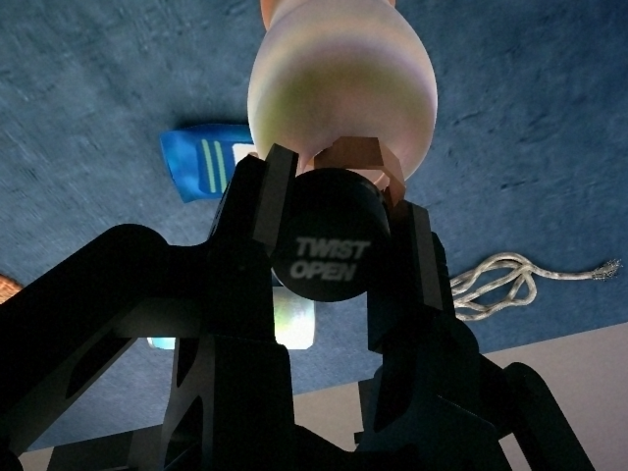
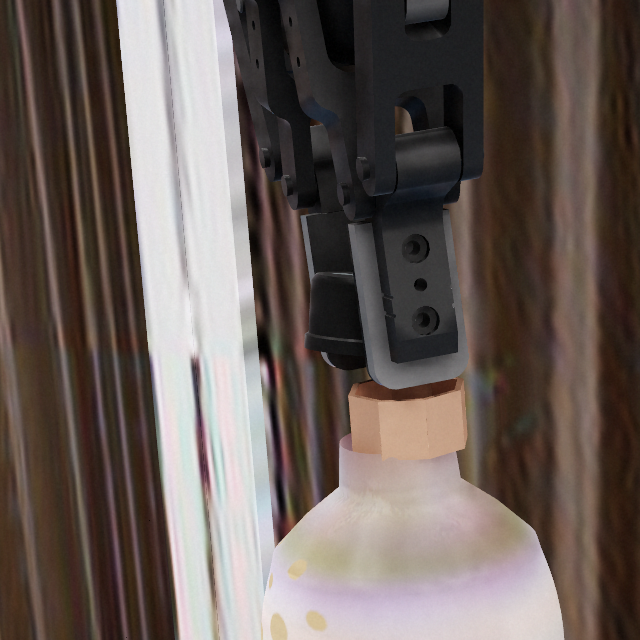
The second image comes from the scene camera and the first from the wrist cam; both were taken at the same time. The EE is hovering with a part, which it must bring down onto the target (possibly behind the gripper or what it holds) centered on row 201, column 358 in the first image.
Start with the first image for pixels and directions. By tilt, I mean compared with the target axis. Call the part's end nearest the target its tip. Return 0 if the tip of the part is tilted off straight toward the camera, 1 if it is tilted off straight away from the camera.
1

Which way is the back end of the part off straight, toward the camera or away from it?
Toward the camera, by 10.7°.

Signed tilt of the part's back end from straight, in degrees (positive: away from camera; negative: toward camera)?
-10.7°

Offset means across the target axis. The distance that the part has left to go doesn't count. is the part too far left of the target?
yes

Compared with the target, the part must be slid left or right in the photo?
Right

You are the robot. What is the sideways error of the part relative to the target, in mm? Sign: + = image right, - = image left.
-9.0 mm
